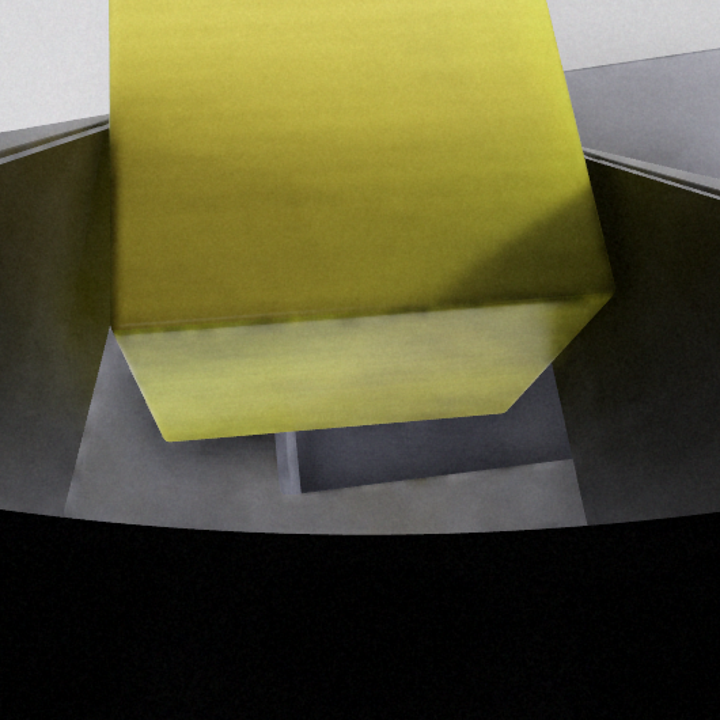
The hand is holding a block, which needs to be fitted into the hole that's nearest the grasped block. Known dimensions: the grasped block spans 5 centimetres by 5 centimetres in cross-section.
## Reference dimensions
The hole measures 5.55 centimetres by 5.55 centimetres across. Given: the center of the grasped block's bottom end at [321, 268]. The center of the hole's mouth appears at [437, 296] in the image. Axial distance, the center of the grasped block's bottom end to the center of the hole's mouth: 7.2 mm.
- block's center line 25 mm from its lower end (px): [330, 196]
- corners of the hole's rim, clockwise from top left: [252, 168], [573, 122], [658, 447], [280, 496]
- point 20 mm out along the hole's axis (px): [438, 245]
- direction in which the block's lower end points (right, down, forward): [-0.04, 0.42, 0.91]
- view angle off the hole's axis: 21 degrees
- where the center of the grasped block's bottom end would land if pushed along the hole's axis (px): [326, 285]
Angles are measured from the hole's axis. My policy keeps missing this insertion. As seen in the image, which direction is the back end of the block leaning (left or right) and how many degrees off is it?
Right, 9 degrees
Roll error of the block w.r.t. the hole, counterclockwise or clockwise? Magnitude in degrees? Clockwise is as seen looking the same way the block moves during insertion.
1 degree clockwise
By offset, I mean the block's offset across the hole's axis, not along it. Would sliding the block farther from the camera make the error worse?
Yes
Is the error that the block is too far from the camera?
Yes
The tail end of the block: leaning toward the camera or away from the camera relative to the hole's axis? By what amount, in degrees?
1 degree toward
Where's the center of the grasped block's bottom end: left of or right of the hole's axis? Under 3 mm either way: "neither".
left
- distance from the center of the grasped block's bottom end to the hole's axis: 0.018 m
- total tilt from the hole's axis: 9 degrees
